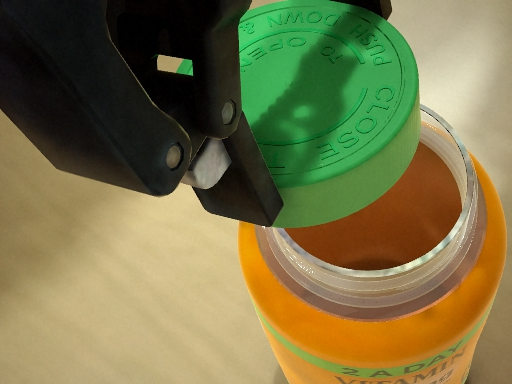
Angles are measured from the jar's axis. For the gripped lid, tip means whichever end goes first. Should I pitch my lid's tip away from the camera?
Yes.

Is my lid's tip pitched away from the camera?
No.

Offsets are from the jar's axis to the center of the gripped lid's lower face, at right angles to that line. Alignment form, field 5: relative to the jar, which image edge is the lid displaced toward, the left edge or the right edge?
Left edge

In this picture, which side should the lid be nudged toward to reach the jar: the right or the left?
It should be nudged toward the right.

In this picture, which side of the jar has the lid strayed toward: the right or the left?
It has strayed toward the left.

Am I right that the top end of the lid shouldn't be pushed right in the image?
No

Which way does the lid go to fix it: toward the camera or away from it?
Toward the camera, 13.2 mm.

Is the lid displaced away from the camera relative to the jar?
Yes

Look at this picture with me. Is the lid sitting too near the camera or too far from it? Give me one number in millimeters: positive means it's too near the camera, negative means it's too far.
-13.2 mm
